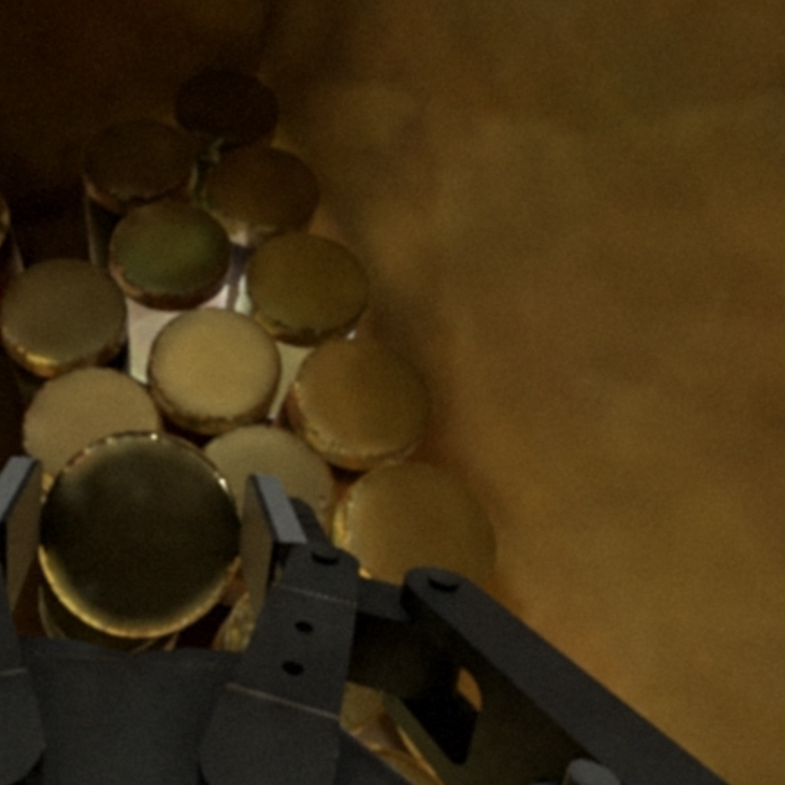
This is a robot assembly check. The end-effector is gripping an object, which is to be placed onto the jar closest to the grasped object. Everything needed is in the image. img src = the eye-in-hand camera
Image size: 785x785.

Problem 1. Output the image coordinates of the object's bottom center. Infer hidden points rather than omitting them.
[140, 529]
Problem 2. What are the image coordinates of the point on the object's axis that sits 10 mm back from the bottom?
[139, 534]
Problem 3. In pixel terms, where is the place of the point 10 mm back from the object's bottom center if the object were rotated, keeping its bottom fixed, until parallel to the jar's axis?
[140, 517]
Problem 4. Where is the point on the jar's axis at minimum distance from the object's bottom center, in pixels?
[102, 540]
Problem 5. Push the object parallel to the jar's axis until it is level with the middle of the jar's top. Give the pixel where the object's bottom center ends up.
[140, 569]
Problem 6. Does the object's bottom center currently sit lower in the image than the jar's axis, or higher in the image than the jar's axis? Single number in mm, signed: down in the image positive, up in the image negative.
-3.0
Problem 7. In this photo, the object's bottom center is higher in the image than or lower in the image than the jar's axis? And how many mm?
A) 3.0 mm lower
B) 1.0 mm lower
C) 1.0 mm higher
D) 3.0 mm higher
D
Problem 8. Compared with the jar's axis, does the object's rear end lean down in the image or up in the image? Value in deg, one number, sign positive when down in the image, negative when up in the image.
24
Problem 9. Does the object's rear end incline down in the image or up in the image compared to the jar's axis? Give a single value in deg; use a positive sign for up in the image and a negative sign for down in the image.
-24
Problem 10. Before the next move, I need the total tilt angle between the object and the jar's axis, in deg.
24
